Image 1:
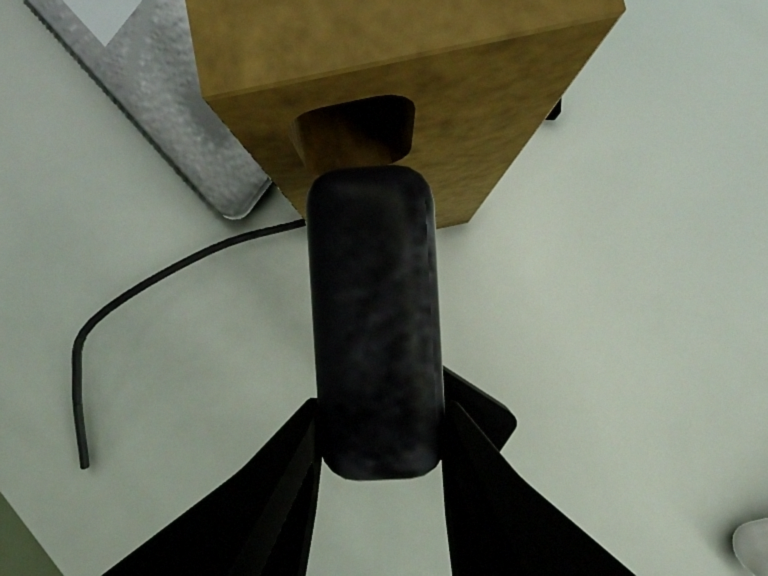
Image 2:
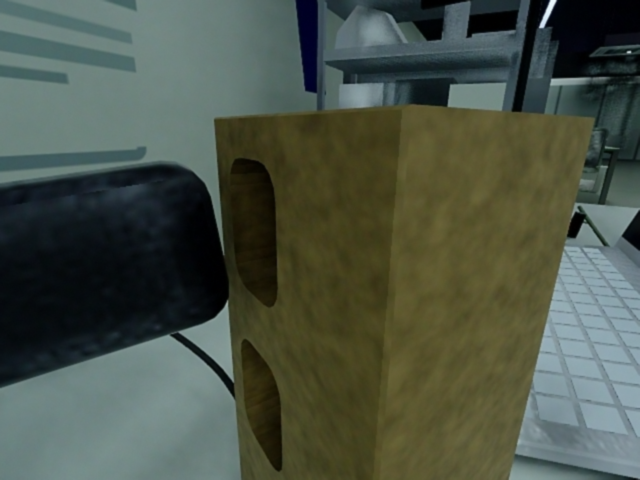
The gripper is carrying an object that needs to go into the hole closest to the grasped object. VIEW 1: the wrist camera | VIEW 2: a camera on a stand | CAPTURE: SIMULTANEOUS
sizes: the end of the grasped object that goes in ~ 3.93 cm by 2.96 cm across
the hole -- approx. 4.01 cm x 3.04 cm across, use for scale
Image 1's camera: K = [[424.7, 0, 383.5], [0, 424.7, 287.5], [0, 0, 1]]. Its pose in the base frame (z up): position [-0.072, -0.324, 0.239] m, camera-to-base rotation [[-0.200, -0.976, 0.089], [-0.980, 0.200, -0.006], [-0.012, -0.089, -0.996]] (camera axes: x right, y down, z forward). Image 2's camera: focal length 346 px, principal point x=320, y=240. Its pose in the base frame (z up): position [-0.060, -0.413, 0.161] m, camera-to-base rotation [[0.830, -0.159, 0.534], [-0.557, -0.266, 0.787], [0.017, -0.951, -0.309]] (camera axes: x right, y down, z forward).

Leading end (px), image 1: x=370, y=177
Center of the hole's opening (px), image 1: x=355, y=142
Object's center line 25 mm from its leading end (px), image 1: x=375, y=276
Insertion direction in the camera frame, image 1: [-0.20, -0.98, 0.09]
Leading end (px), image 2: x=216, y=233
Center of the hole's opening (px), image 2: x=251, y=232
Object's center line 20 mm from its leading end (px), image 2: x=131, y=252
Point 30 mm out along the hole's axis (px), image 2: x=132, y=250
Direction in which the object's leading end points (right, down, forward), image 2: [0.90, -0.24, 0.37]
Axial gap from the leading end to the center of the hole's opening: 10.5 mm
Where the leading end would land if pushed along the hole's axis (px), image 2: x=254, y=228
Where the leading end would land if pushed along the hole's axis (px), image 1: x=361, y=138

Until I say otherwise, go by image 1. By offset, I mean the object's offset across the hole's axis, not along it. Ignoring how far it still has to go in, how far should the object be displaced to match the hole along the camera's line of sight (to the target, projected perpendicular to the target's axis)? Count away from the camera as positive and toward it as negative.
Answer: +1.6 mm

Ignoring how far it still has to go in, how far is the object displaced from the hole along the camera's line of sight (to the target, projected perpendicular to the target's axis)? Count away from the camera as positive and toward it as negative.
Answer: -1.6 mm

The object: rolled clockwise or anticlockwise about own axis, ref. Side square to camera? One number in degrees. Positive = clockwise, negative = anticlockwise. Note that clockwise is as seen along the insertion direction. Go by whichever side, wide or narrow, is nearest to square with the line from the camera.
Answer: -2

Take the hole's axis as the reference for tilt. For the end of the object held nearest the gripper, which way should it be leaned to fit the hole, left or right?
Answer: right

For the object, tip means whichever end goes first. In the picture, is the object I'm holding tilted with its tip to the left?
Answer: No

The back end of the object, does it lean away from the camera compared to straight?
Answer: Yes

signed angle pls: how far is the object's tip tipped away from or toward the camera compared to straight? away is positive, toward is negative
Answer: -7°

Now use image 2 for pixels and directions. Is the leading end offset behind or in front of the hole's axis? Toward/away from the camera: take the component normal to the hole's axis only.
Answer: In front

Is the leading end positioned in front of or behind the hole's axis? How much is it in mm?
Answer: In front, 2.2 mm
